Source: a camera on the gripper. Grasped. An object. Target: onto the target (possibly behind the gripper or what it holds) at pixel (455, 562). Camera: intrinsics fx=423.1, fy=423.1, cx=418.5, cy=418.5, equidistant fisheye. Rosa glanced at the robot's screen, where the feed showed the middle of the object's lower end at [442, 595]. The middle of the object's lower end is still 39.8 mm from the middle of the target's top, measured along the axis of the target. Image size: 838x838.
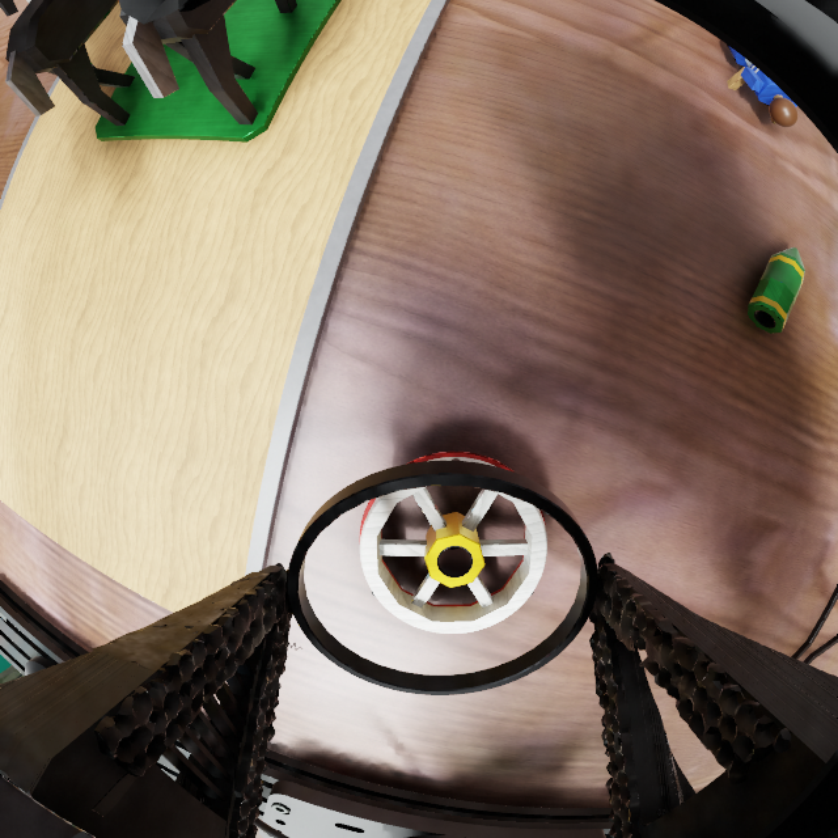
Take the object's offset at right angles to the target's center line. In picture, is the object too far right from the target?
No
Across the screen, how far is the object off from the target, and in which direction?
4 mm to the left
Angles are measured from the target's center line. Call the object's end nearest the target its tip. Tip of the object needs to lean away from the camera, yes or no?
Yes
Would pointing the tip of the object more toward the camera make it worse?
Yes
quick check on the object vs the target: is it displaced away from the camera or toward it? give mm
toward the camera, 10 mm
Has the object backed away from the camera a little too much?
No
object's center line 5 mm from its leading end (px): [443, 609]
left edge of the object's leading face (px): [297, 595]
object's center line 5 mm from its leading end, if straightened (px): [443, 605]
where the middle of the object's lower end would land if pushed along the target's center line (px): [441, 536]
